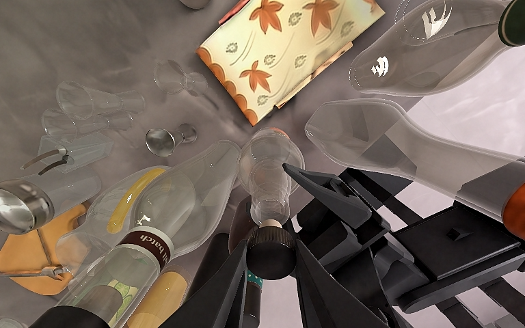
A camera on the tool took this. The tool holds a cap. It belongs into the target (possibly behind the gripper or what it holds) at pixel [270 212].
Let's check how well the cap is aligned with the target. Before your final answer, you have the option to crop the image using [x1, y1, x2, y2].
[220, 170, 320, 270]
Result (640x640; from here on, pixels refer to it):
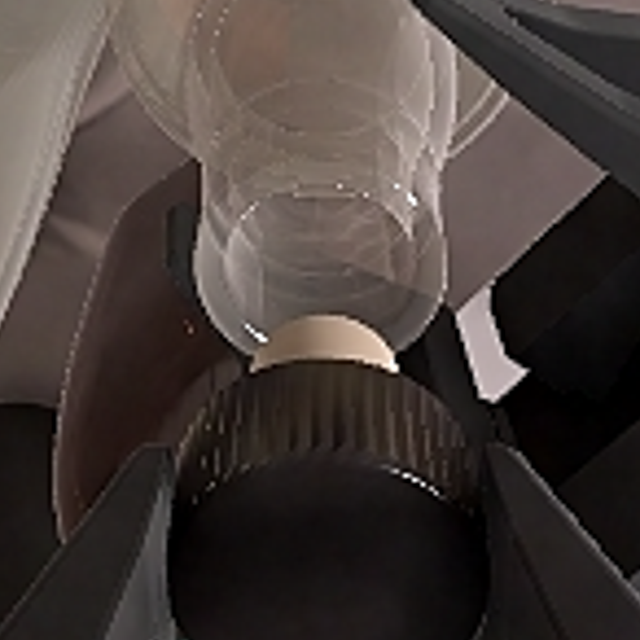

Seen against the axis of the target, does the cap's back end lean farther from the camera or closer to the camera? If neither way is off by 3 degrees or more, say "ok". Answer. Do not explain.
ok

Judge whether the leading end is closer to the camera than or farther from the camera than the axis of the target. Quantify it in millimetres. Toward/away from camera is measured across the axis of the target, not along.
Farther, 2.1 mm

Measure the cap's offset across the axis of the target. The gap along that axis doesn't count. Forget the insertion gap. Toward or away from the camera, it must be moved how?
Toward the camera

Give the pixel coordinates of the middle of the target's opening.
(319, 272)

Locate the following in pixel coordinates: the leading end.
(323, 369)

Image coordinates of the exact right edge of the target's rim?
(417, 273)

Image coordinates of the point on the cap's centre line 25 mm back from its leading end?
(326, 567)

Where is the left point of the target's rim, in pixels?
(222, 271)

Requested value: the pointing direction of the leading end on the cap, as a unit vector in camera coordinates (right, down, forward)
[0.03, -0.33, 0.94]

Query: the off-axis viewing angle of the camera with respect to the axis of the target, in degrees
34 degrees

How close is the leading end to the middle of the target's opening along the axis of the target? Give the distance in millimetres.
14.7 mm
